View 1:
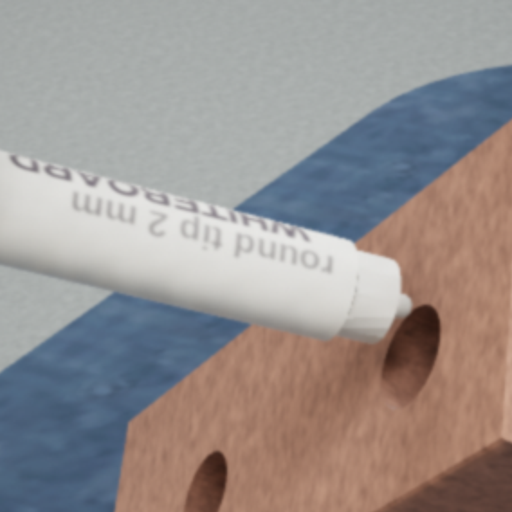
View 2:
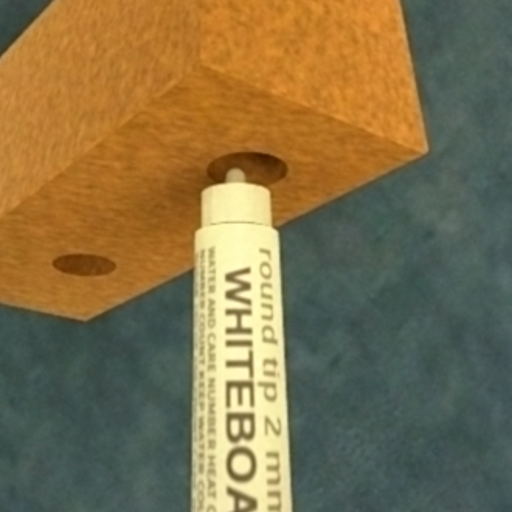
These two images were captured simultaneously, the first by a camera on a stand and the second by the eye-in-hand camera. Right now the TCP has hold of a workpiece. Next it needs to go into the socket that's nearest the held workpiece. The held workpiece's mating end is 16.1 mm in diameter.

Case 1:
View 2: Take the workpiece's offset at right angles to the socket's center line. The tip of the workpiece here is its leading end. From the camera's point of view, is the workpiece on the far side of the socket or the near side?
The near side

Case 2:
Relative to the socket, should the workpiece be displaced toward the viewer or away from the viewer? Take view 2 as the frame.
Away from the viewer

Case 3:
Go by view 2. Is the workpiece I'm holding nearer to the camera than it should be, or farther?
It's nearer than it should be.

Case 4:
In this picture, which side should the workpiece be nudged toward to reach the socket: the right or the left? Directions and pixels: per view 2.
It should be nudged toward the right.

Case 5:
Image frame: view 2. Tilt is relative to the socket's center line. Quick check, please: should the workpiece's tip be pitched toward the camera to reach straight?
No
